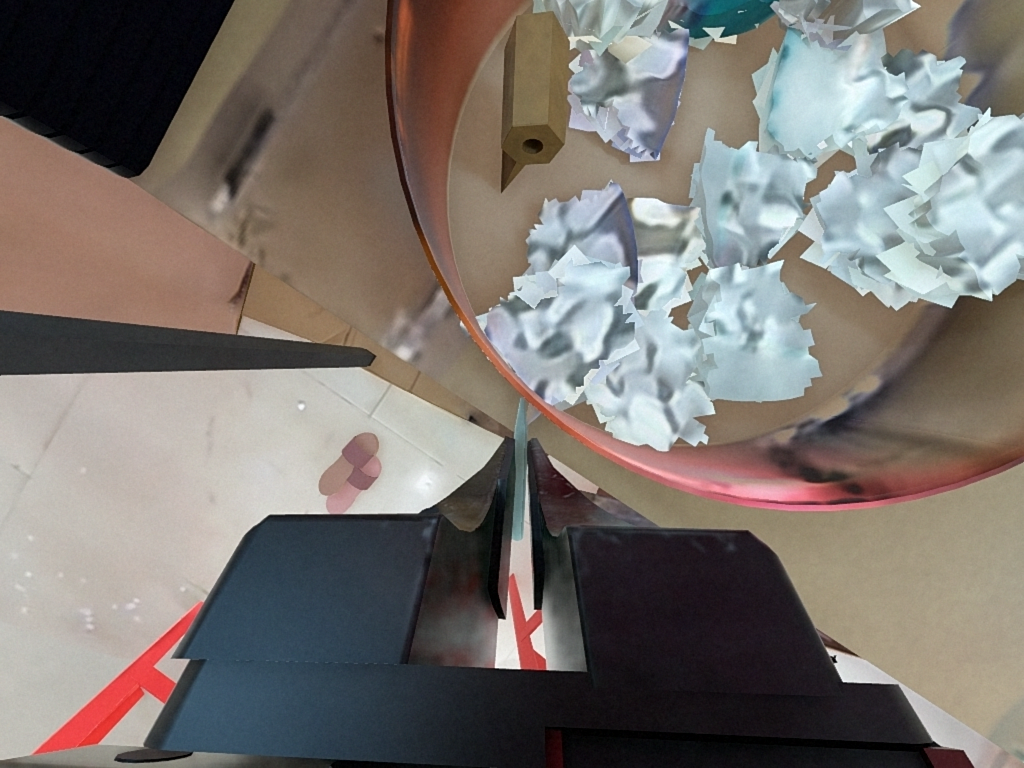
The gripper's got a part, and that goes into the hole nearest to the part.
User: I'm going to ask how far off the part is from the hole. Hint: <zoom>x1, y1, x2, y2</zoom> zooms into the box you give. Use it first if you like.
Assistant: <zoom>330, 60, 820, 550</zoom>
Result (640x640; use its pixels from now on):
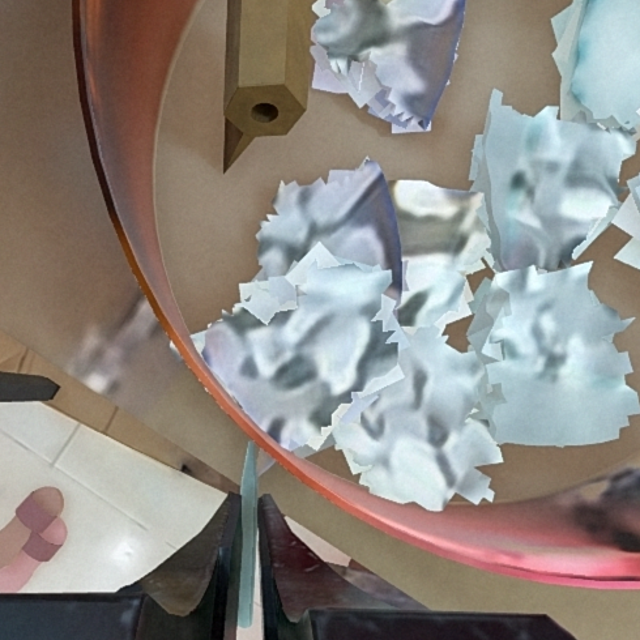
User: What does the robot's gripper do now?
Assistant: Tilt the part's back end 15 degrees toward the camera, pivoting on its leading end. Shift the part 2.6 mm away from the camera. Then push it straight in.
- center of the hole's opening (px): (264, 113)
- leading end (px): (251, 441)
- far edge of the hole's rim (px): (264, 122)
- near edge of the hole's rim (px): (264, 102)
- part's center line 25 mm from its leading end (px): (248, 505)
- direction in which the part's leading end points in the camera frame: [0.03, -0.95, -0.32]
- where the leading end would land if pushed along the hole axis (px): (265, 107)
